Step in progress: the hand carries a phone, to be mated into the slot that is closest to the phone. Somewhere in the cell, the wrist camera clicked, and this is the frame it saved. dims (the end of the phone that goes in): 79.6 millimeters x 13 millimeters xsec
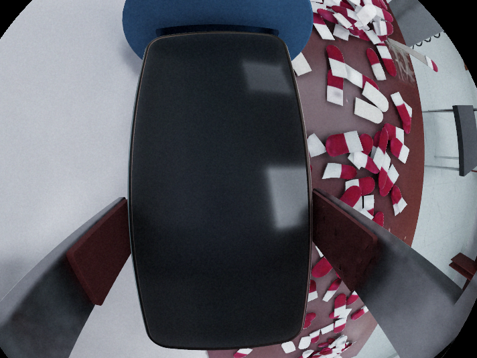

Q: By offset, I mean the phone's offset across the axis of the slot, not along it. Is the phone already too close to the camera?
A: Yes
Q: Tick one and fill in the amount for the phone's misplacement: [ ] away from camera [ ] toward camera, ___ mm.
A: Toward camera, 8.4 mm
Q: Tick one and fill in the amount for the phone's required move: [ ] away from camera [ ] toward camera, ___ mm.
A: Away from camera, 8.4 mm
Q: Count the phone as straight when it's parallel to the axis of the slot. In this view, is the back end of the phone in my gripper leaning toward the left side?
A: No
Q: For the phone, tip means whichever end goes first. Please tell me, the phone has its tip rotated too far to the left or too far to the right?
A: Too far to the left.
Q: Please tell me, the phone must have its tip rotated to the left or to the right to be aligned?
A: To the right.
